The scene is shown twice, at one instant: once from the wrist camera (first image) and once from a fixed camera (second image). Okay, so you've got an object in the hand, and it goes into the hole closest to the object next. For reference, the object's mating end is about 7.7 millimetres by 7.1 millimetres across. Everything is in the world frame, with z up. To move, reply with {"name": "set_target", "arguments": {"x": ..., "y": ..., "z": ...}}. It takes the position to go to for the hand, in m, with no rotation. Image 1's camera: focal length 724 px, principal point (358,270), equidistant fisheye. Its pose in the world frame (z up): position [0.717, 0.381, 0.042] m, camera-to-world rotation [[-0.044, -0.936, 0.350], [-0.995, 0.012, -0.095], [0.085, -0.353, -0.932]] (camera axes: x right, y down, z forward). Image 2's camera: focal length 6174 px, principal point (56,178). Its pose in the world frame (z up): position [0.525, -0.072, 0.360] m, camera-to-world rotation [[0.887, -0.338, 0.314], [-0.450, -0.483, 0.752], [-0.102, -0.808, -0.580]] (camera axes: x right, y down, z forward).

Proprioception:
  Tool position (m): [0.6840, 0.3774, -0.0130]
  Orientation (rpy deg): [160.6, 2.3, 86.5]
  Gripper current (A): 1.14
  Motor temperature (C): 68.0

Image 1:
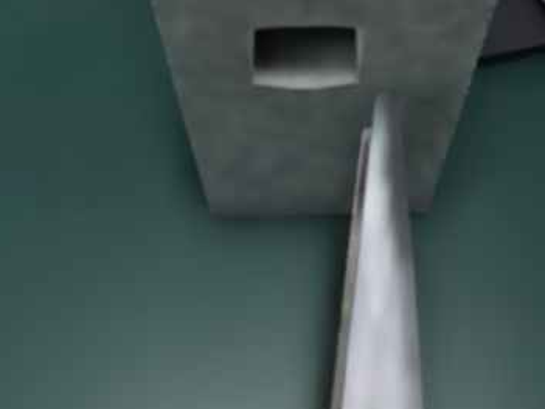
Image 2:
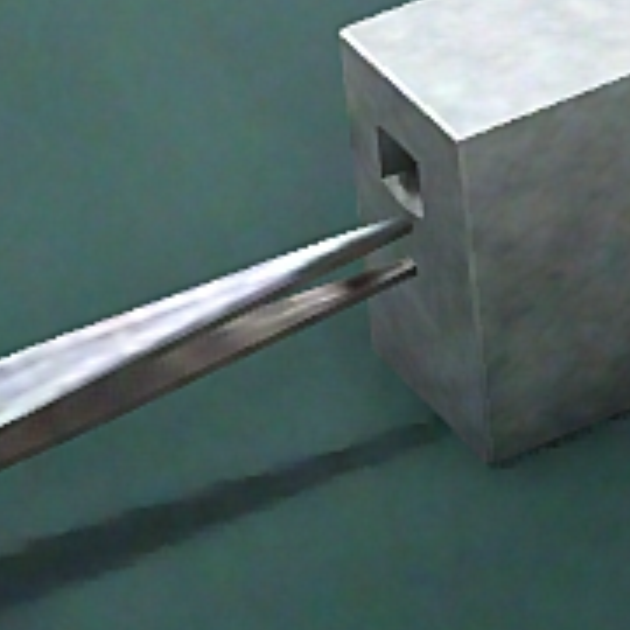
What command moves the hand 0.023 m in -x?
{"name": "set_target", "arguments": {"x": 0.6610, "y": 0.3774, "z": -0.0130}}
